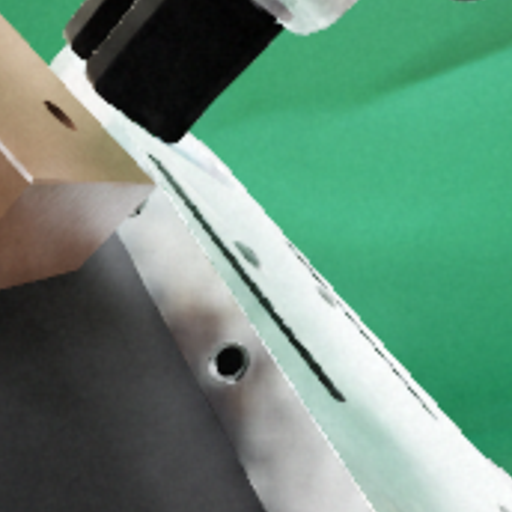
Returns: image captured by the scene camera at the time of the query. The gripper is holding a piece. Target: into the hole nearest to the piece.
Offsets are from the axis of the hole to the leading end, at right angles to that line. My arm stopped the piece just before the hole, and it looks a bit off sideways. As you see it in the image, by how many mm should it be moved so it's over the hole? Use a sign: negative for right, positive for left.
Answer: +9 mm
